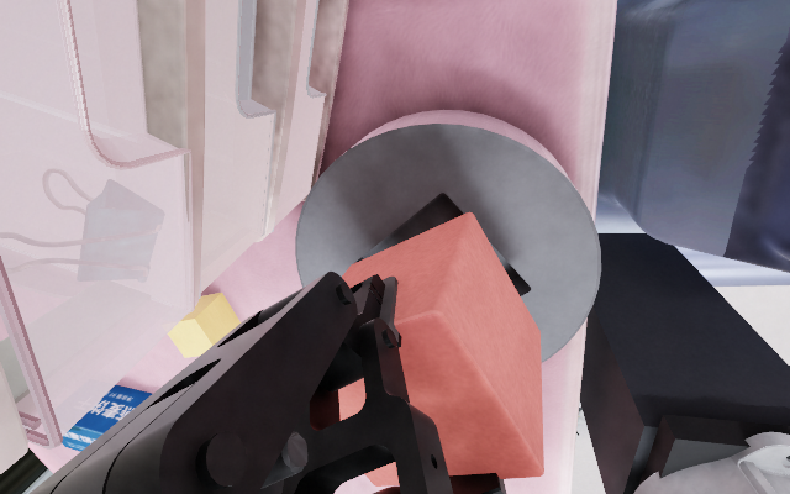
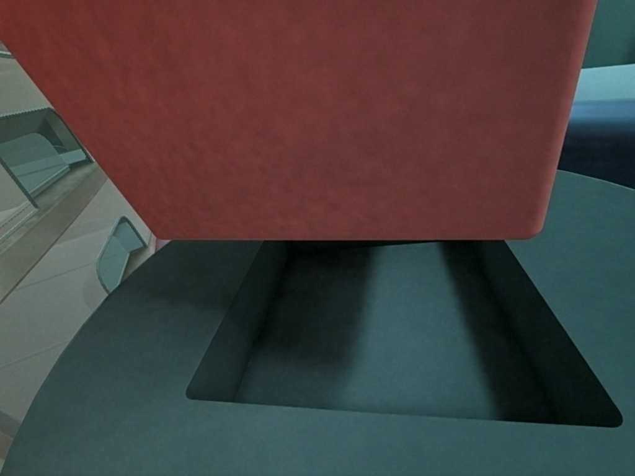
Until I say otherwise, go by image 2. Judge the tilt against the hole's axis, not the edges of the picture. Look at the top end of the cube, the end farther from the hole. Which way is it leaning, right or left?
Left
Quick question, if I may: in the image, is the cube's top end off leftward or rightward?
It is off 4° leftward.
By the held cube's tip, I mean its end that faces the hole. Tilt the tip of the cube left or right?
Left
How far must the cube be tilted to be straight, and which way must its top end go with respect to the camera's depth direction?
4 degrees, top end away from the camera
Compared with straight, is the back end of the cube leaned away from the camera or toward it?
Toward the camera
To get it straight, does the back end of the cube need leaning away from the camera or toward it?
Away from the camera
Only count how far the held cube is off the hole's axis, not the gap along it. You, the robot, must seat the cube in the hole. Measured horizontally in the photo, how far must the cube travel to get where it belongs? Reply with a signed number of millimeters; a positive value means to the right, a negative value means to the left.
+2.0 mm
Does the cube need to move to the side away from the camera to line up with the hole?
No
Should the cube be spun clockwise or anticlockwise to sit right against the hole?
anticlockwise
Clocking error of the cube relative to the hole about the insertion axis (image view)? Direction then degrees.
CW 11 deg
